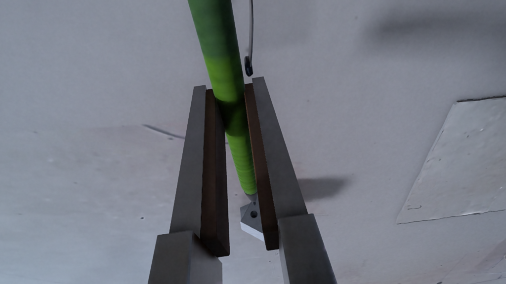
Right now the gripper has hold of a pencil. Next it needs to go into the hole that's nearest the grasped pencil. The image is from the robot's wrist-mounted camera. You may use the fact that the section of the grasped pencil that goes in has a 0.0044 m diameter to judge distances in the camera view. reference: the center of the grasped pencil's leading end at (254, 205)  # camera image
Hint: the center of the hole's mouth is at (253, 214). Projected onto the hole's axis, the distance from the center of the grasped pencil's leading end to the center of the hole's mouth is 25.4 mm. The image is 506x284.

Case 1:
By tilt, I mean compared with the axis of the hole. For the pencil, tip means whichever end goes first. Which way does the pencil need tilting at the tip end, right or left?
Left
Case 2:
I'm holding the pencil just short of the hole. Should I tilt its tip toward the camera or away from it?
Away from the camera.
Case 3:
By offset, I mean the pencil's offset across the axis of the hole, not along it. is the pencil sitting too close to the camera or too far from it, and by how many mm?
too close to the camera, 2 mm
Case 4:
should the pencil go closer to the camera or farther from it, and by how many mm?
farther from the camera, 2 mm
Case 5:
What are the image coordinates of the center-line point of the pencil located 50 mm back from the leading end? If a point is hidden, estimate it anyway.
(245, 158)
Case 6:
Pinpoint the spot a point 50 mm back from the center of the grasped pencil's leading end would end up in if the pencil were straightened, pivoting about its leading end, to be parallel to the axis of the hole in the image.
(254, 165)
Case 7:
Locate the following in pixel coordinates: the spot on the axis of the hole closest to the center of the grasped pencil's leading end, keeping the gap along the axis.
(253, 201)
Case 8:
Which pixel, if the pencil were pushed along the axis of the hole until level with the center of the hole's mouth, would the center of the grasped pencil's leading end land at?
(254, 217)
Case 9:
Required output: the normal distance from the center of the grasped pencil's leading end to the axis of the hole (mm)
2 mm
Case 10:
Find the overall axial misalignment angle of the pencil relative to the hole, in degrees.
6°
